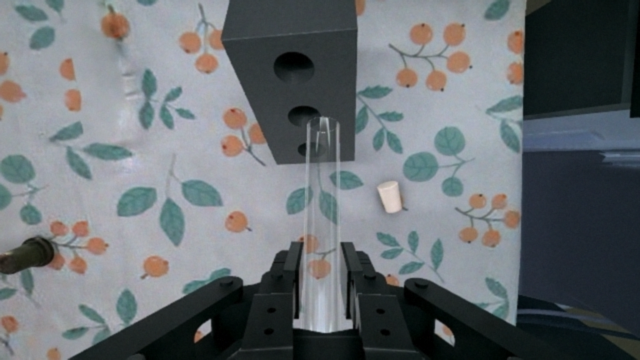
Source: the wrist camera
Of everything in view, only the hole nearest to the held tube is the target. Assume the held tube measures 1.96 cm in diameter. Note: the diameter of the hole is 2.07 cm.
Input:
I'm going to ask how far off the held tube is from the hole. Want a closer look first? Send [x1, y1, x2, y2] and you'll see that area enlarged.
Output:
[280, 60, 440, 220]
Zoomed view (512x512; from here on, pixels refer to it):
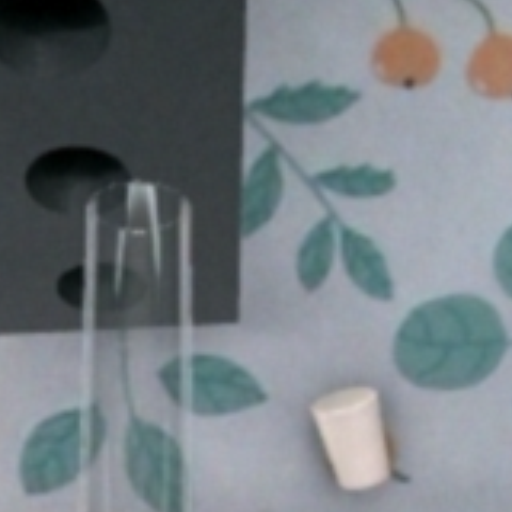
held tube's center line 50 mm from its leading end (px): (135, 460)
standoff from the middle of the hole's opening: 4 mm
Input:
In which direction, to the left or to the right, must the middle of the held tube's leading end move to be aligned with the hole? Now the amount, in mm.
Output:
left, 12 mm
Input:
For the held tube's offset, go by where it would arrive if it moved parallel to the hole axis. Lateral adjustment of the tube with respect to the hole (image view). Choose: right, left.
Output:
Left
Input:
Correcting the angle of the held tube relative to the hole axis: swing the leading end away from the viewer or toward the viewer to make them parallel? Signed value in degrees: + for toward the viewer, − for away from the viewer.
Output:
-9
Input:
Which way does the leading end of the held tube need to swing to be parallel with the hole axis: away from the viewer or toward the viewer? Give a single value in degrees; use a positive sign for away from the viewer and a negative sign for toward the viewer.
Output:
9
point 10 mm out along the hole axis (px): (77, 224)
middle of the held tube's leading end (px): (138, 207)
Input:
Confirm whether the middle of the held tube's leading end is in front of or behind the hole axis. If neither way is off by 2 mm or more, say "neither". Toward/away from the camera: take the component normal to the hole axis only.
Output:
neither
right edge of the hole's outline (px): (132, 184)
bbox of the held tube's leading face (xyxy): [87, 180, 189, 230]
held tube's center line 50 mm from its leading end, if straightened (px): (139, 445)
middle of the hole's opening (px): (78, 183)
